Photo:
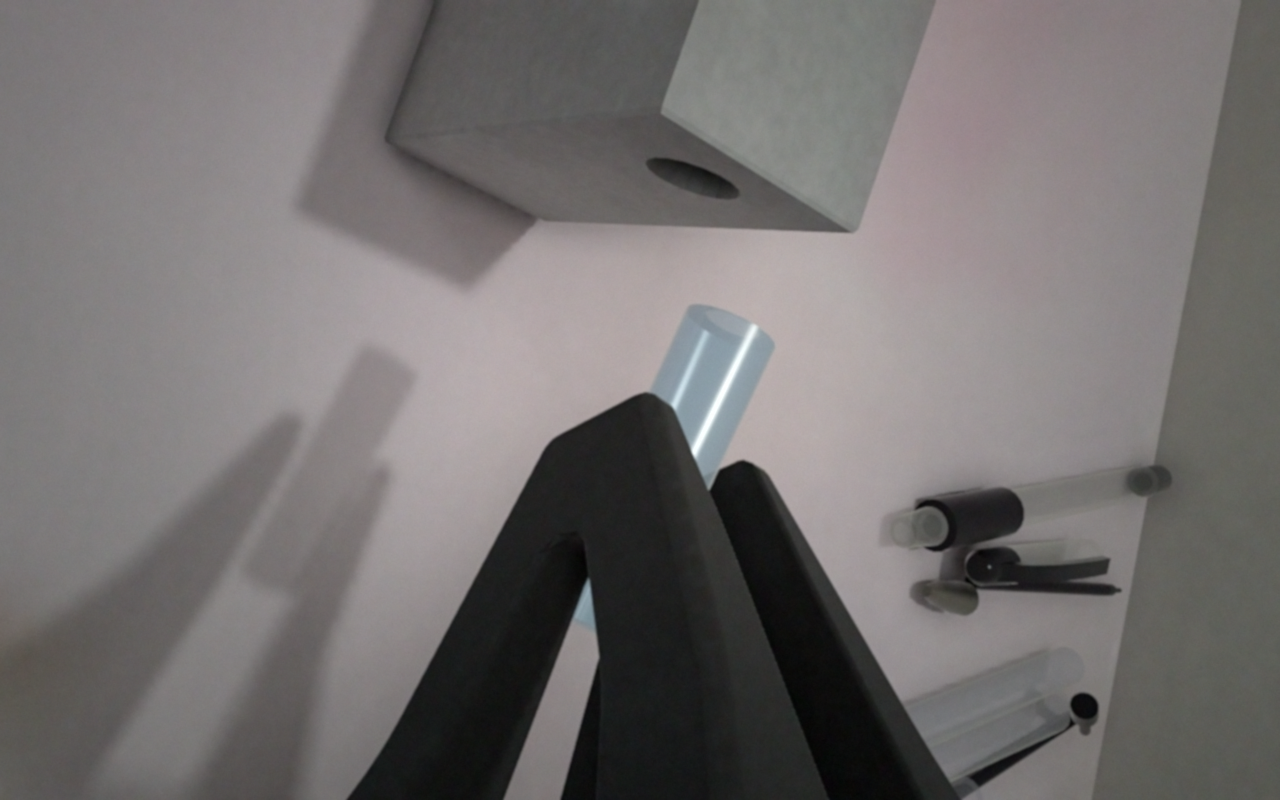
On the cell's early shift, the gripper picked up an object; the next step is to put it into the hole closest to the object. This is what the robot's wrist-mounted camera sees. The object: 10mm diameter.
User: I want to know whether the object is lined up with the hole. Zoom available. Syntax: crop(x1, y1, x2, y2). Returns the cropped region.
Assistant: crop(570, 50, 1020, 500)
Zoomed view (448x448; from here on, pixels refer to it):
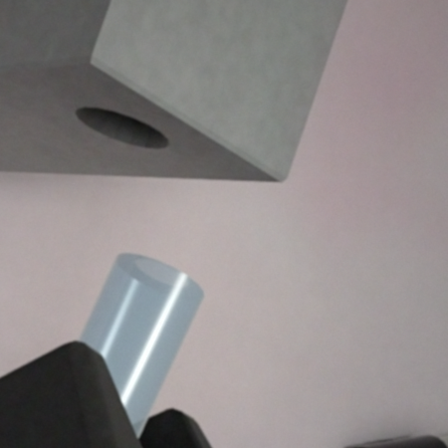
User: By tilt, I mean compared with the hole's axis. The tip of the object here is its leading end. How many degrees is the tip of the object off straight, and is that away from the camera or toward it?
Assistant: 8.4°, away from the camera
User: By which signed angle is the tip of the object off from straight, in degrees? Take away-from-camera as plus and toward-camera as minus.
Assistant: +8.4°
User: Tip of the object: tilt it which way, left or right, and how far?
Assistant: 5.9° to the left
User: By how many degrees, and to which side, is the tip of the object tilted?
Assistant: 5.9° to the right
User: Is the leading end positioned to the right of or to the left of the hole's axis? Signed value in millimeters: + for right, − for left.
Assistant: +9
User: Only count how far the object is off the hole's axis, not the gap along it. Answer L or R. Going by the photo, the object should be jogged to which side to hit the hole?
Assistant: L
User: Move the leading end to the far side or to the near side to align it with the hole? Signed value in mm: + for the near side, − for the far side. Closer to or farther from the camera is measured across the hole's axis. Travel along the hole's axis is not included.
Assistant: -3
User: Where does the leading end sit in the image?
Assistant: (161, 273)
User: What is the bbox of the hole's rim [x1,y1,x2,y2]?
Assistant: [75, 106, 169, 149]
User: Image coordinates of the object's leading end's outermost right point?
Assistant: (205, 293)
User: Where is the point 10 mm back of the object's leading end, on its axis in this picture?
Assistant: (121, 358)
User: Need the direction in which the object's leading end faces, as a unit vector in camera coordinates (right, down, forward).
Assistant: [0.42, -0.89, 0.20]
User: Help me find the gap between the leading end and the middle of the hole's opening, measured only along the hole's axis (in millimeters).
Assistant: 14 mm
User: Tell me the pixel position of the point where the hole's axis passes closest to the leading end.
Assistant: (80, 248)
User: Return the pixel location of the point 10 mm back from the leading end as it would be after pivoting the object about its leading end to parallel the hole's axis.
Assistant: (130, 364)
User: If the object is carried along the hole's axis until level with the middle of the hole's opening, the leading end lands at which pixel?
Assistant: (204, 149)
